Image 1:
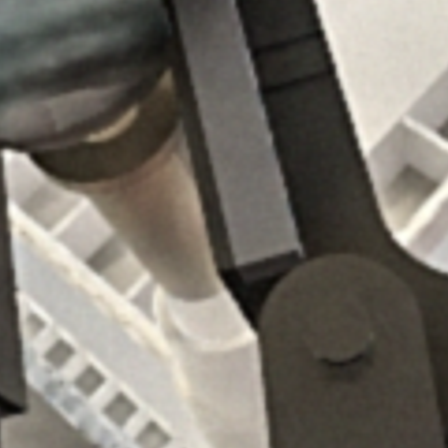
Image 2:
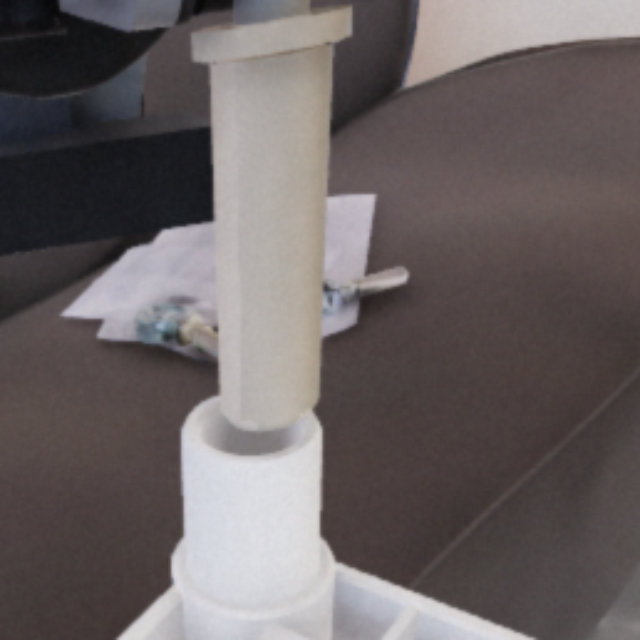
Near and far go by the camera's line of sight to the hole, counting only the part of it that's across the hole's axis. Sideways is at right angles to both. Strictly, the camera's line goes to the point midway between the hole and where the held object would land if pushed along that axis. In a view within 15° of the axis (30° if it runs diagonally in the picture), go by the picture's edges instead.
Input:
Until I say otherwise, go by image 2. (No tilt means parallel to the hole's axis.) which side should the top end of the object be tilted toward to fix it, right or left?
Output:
right
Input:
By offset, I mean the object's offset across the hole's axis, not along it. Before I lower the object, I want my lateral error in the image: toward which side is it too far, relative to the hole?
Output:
The right.
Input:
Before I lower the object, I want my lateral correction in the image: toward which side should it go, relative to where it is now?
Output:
The left.
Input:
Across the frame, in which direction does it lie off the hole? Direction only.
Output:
right
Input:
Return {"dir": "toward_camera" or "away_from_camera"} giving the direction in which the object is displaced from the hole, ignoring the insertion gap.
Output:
{"dir": "toward_camera"}
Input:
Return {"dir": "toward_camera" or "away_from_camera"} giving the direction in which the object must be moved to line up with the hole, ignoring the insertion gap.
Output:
{"dir": "away_from_camera"}
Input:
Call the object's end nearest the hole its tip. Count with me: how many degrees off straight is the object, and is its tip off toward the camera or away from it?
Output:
7 degrees, toward the camera.
